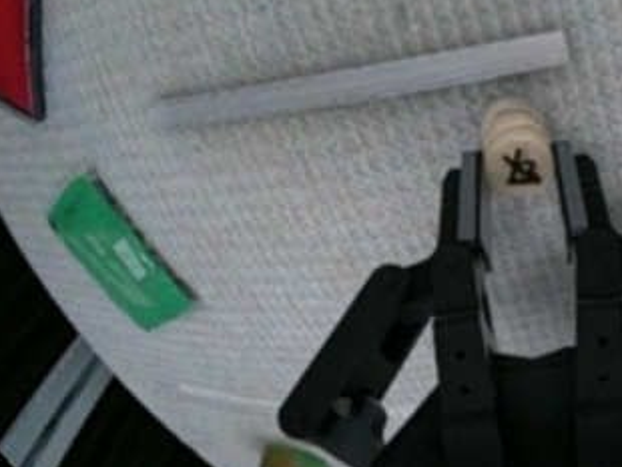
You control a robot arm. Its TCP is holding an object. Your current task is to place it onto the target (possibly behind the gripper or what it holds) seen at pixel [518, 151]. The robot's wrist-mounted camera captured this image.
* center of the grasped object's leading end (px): [518, 154]
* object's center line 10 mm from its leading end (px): [519, 167]
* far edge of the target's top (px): [523, 177]
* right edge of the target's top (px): [549, 144]
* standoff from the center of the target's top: 2.3 mm
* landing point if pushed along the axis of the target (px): [518, 151]
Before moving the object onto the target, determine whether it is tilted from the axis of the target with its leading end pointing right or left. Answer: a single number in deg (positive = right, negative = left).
+5
